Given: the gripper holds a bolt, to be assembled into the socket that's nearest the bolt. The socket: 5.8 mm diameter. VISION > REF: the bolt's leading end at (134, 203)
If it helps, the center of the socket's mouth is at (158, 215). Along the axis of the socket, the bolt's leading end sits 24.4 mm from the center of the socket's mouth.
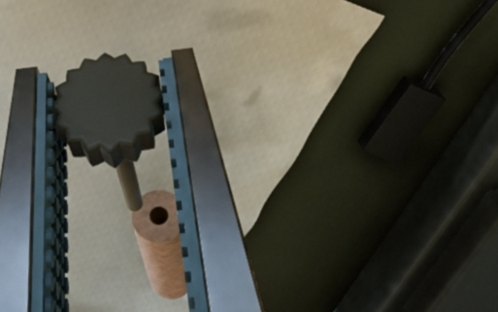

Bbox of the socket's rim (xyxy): [149, 206, 167, 224]
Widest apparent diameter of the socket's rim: 18 px
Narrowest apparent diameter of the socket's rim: 18 px
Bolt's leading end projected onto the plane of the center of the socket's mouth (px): (143, 236)
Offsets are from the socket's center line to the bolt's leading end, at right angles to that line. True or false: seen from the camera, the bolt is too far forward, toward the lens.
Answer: True
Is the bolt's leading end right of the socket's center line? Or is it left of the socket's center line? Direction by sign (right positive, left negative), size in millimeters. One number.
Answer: -6.2
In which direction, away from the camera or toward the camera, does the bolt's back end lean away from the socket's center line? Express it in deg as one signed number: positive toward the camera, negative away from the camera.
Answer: +3
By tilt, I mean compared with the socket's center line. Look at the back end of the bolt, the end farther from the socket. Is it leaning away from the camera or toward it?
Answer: Toward it
